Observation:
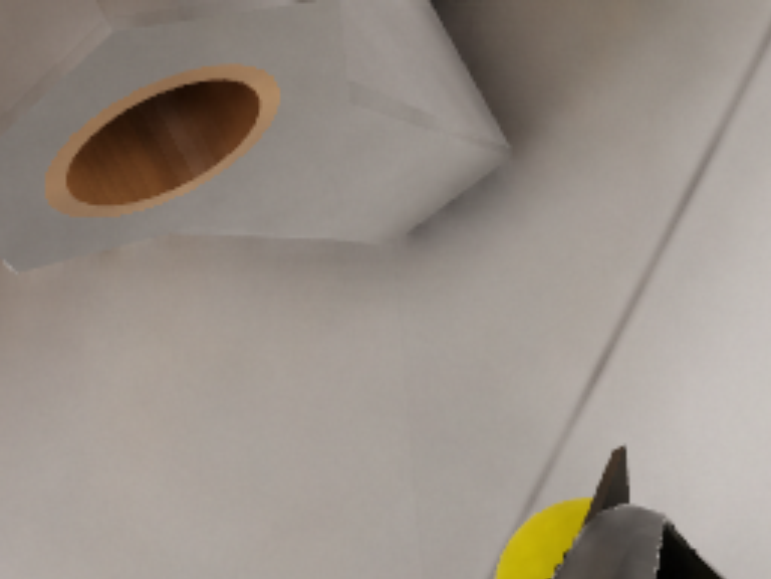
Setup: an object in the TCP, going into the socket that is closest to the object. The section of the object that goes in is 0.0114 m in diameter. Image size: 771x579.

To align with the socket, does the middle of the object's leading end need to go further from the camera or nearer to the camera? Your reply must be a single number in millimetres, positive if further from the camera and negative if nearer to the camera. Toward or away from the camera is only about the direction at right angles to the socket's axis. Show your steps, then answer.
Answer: Leading end at (552, 505), socket at (165, 145)
Gap along the axis ≈ 29.2 mm
Pushed straight in, it lands at (301, 51)
Its miss has a component of 16.8 px nearer to the camera
Scale that way ≈ 7.79 px/mm
Offset = 16.8 / 7.79 = 2.2 mm
Final answer: 2.2
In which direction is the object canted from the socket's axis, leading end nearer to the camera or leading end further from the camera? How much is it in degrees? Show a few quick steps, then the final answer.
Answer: If it were straight, the object would be seen about 87° from end-on
It's seen about 86° from end-on
Its back end leans 87 - 86 = 1° nearer to the camera, so its leading end points further from the camera
Final answer: 1° further
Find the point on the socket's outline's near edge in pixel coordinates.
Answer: (134, 104)
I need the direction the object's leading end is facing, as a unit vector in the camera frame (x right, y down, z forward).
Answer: [-0.39, -0.92, 0.03]
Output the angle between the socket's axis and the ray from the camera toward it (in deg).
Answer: 66
